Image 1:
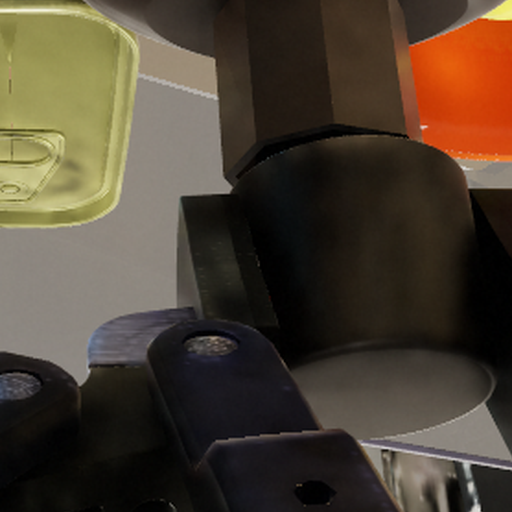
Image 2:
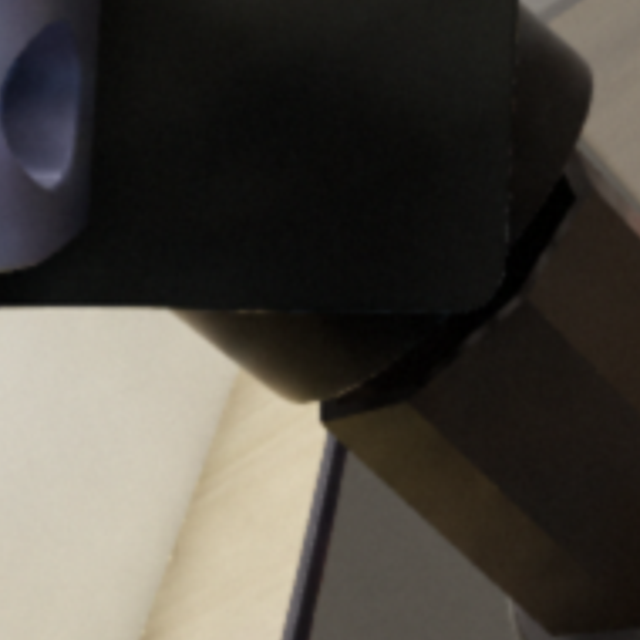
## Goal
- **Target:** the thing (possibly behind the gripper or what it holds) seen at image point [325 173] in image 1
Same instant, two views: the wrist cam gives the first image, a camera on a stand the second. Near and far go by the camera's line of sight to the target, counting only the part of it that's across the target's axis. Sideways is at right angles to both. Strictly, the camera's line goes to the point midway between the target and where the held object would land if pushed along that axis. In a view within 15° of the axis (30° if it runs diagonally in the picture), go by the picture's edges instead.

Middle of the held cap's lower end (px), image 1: (344,198)
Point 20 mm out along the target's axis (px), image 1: (342,325)
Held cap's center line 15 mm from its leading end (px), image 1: (358,308)
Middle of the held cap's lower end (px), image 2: (432,224)
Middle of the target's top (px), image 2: (450,276)
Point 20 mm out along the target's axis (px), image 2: (238,62)
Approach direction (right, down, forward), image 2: [0.62, 0.69, 0.37]
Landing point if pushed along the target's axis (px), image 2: (458,250)
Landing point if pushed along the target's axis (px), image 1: (342,180)
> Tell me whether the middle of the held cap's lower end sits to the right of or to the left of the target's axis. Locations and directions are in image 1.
Right
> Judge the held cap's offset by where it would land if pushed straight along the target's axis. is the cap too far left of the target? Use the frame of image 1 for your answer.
no
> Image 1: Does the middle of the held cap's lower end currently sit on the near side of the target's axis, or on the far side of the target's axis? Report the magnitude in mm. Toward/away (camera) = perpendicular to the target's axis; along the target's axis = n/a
2.4 mm to the far side
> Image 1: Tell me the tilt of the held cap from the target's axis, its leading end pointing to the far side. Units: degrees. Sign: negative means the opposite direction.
4
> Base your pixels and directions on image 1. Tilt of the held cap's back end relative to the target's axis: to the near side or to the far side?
Near side
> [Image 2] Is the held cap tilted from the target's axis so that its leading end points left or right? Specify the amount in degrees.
4° right
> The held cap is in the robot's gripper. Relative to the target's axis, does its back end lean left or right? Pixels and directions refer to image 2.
Left
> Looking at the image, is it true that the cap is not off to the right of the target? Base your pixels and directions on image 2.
No
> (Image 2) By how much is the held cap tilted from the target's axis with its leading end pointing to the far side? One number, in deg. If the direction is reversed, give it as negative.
1
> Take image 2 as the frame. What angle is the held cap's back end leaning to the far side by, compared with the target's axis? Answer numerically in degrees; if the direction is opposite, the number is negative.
-1
